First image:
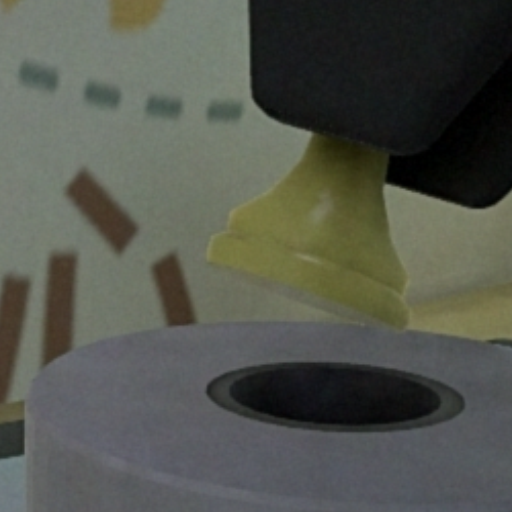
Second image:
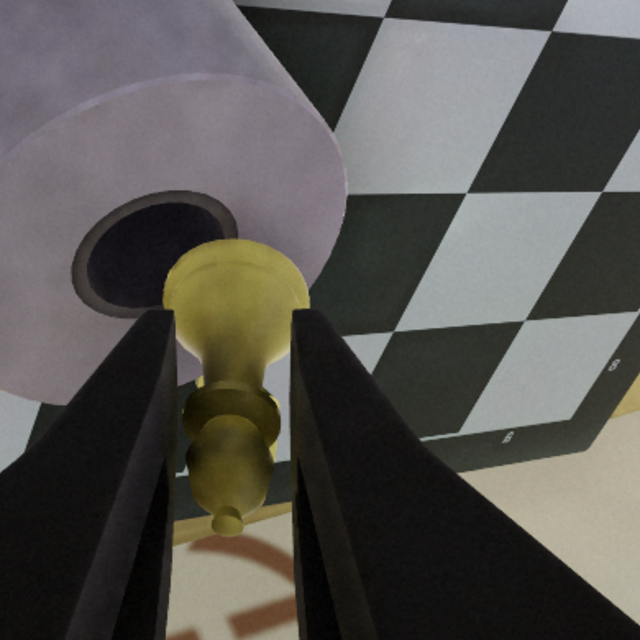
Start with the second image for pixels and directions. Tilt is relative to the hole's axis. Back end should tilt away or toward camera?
away
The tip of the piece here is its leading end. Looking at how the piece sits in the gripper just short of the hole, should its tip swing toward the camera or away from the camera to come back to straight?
Its tip should swing 14° toward the camera.
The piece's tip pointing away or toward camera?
away
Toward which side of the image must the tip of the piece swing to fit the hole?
Left
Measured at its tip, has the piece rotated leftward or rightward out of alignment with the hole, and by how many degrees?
Rightward, 19°
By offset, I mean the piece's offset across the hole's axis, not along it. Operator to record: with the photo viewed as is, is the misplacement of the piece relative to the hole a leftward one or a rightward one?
Rightward
